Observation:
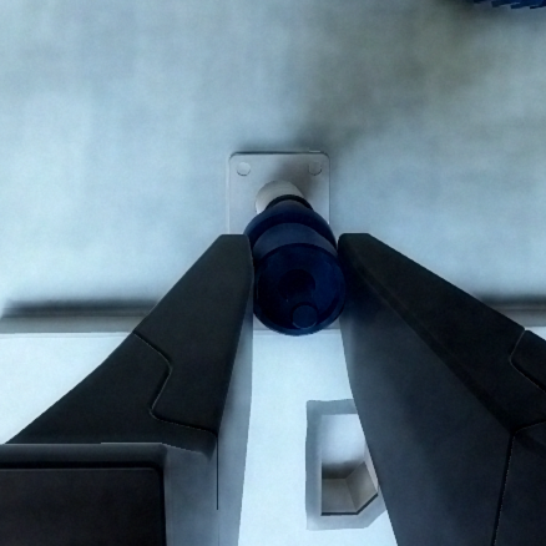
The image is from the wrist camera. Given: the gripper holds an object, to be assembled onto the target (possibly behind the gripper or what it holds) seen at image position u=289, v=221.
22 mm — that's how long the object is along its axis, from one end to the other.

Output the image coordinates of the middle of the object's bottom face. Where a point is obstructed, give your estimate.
(287, 249)
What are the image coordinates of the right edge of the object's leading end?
(335, 249)
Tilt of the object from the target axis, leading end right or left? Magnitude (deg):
1 degree right
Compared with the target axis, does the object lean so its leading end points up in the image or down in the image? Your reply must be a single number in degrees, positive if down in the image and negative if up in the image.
-8
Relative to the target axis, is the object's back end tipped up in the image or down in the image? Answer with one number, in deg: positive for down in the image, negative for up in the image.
+8
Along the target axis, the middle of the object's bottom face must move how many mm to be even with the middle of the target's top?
Hard to tell when looking along the axis: about 0 to 8 mm. A look from the side would help.
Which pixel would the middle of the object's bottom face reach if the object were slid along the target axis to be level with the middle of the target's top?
(285, 246)
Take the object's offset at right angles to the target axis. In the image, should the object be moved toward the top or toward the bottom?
Top
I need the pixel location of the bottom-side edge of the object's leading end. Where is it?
(286, 293)
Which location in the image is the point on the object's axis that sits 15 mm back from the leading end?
(298, 291)
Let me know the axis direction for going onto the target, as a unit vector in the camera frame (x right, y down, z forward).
[-0.01, -0.12, 0.99]
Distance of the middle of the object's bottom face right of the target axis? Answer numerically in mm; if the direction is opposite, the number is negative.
-0.5
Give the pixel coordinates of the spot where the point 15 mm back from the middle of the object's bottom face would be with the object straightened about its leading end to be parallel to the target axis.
(299, 276)
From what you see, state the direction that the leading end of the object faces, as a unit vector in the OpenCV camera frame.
[0.00, -0.26, 0.97]
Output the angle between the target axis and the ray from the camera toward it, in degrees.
14
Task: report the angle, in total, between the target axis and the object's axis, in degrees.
8
